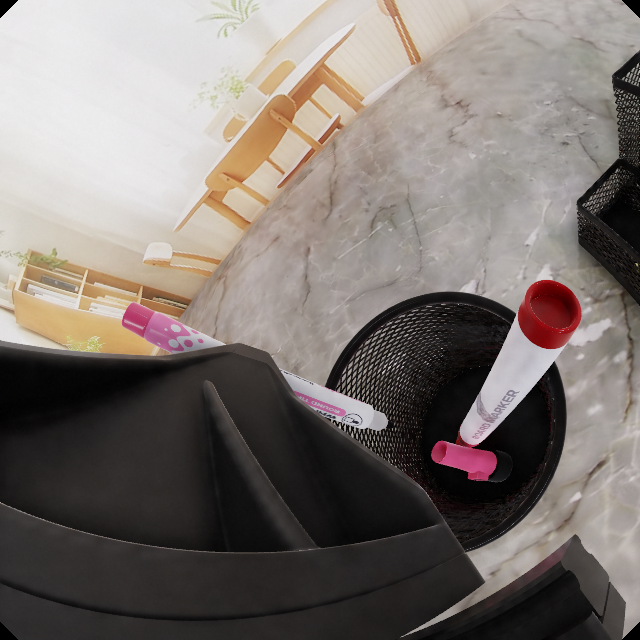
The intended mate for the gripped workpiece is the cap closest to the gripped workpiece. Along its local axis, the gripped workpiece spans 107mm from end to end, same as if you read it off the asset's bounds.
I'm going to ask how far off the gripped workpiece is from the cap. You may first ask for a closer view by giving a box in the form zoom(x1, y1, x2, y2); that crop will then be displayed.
zoom(300, 350, 480, 530)
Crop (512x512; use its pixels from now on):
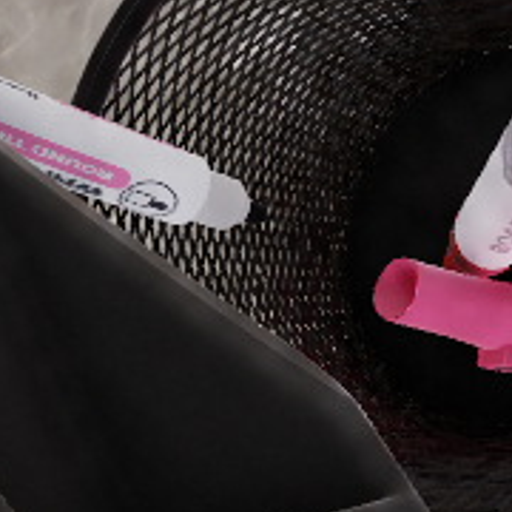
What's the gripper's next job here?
Swing the gripped workpiece's back end 8.0° further from the camera, pivoting on its leading end. Move the gripped workpiece 5 mm toward the bottom of the picture. Then guide it straight in.
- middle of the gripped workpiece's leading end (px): (268,218)
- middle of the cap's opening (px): (395,288)
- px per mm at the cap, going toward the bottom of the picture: 6.2
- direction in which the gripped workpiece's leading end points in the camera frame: [0.85, 0.43, 0.32]
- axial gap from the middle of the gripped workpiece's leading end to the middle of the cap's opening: 28 mm
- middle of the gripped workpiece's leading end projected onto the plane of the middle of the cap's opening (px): (406,262)
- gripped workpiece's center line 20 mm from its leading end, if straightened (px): (149,176)
